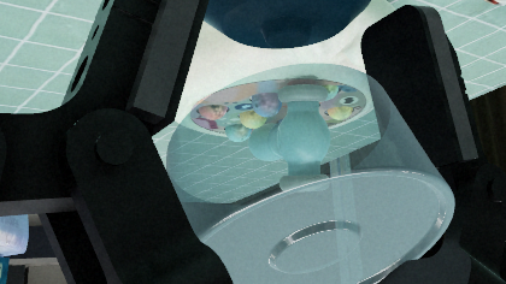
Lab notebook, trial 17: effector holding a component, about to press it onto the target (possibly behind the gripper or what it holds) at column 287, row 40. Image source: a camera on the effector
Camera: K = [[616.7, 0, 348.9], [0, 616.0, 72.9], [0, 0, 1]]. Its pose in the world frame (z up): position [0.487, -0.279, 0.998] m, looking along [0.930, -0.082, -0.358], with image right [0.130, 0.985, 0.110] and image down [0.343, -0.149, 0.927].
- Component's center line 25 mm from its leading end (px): [316, 249]
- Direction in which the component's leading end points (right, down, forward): [-0.31, -0.73, 0.61]
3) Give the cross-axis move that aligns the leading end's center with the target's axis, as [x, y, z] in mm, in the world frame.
[3.7, 1.8, 0.0]
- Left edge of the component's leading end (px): [167, 170]
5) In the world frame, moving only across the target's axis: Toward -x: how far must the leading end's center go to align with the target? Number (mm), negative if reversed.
-4
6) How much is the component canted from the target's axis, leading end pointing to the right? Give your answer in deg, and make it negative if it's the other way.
-10.7
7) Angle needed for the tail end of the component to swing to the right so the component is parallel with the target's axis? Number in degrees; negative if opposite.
-10.7
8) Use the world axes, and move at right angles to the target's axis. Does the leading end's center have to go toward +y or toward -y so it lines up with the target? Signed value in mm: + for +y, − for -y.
2
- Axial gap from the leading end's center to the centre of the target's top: 25 mm
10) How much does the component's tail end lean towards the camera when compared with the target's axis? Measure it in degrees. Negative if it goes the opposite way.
19.2
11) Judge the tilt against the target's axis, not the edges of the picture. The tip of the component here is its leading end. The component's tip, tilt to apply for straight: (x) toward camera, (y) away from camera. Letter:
x
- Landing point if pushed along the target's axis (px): [275, 35]
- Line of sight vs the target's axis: 65.4 degrees
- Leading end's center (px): [283, 141]
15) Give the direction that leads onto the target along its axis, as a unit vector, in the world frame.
[0.00, 0.00, -1.00]
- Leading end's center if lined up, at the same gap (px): [296, 144]
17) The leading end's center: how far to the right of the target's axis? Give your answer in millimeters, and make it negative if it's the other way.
-3
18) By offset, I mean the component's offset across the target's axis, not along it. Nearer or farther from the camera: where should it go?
farther
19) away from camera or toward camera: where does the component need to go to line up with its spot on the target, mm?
away from camera, 3 mm
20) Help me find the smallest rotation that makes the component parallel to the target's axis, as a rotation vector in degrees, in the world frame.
[14, 16, 0]
